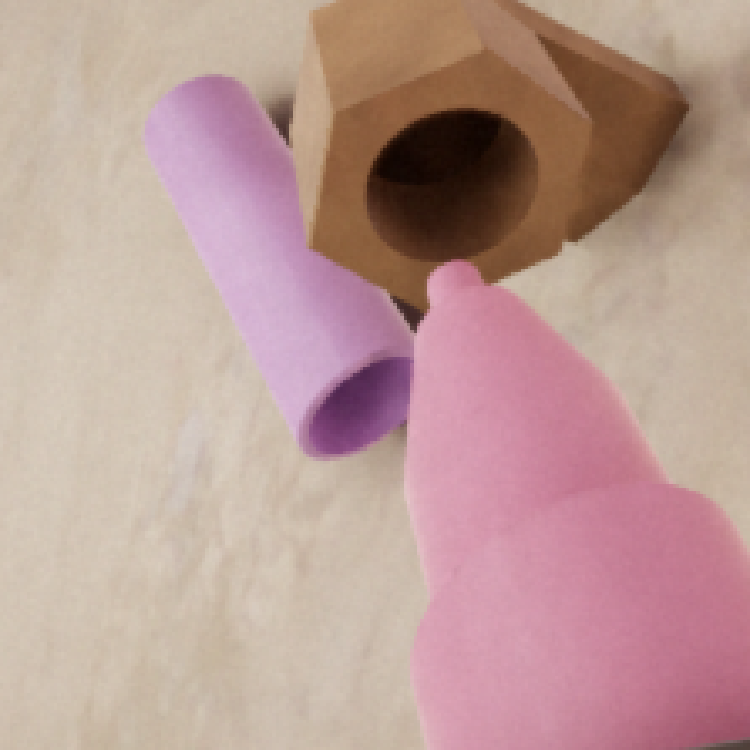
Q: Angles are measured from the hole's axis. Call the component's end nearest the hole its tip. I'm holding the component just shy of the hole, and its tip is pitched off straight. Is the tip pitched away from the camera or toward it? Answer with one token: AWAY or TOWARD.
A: TOWARD
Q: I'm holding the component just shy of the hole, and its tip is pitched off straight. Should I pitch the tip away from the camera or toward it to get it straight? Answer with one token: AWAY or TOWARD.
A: AWAY
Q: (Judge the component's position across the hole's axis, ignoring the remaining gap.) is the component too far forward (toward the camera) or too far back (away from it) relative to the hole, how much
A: too far forward, 3.9 mm
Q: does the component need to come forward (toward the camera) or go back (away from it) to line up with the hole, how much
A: back, 3.9 mm
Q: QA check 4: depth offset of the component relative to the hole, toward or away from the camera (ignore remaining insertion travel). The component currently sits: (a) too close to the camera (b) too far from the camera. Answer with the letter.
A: a
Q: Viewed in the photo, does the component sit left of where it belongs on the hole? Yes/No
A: Yes
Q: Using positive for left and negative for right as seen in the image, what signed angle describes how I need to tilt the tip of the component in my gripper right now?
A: -2°
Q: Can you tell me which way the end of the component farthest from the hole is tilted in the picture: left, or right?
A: Right
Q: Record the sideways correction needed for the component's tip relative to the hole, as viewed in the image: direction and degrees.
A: Right, 2°
